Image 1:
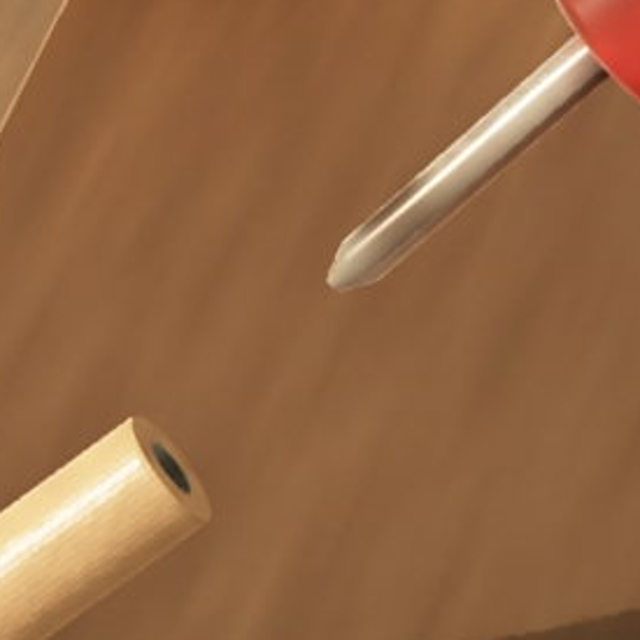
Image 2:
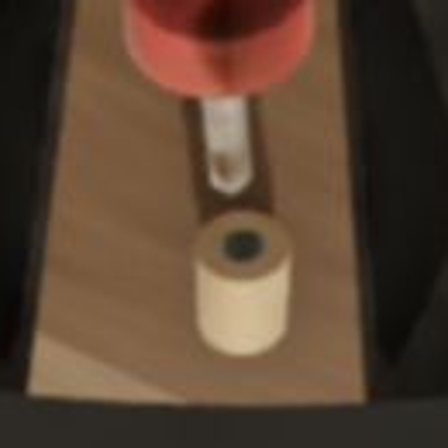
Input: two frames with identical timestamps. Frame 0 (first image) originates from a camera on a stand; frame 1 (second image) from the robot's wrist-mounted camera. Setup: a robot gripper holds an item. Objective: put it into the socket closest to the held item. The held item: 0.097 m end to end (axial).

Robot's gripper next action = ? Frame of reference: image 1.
Tilt the item's rear end 3° down in the image and 2° farther from the camera, pivoting on its leading end. Shift the item 5 mm down in the image and 2 mm farther from the camera. Then guide it straight in.
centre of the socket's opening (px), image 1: (171, 468)
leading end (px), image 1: (332, 285)
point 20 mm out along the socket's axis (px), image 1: (335, 348)
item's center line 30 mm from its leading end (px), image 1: (572, 85)
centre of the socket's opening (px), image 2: (243, 245)
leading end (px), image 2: (231, 188)
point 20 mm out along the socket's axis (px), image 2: (243, 170)
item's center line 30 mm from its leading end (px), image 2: (228, 56)
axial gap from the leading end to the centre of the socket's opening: 24 mm
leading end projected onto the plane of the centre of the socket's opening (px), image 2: (231, 278)
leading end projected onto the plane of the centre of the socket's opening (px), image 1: (134, 429)
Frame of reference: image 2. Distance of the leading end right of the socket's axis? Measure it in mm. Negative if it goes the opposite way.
-1
